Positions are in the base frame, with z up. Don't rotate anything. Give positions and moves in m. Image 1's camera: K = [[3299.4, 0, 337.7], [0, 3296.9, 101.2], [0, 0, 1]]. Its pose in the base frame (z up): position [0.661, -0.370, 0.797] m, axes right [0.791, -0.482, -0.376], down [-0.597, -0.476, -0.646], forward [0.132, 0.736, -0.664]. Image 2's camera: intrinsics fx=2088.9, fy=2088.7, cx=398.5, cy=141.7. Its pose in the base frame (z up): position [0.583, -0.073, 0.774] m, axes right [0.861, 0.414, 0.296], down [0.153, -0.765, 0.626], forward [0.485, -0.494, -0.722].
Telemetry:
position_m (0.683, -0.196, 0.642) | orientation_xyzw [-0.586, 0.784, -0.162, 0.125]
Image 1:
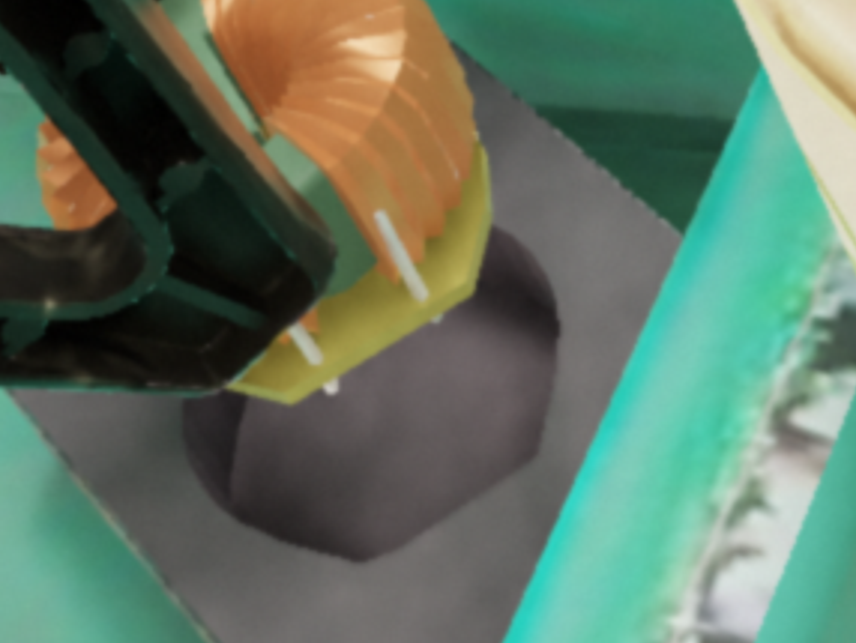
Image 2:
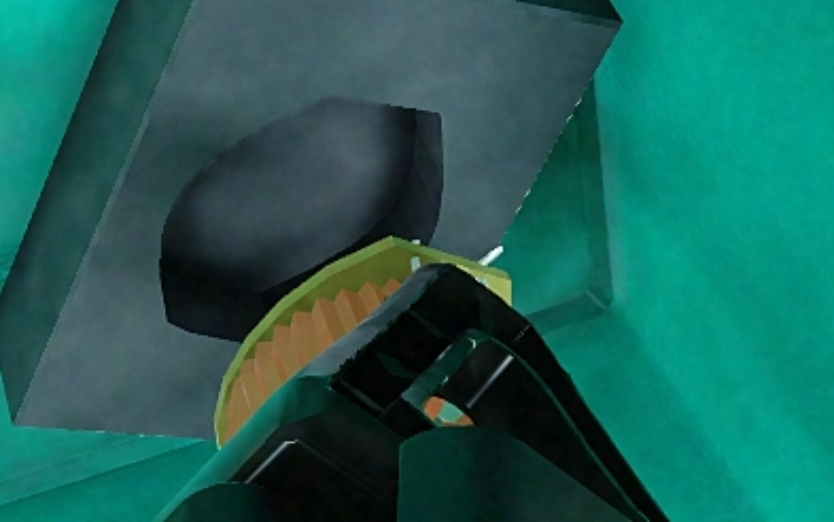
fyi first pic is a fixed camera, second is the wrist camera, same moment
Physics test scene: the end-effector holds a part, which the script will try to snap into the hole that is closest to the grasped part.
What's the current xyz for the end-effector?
(0.683, -0.196, 0.642)
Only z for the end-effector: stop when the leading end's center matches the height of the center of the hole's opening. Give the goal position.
(0.683, -0.196, 0.623)
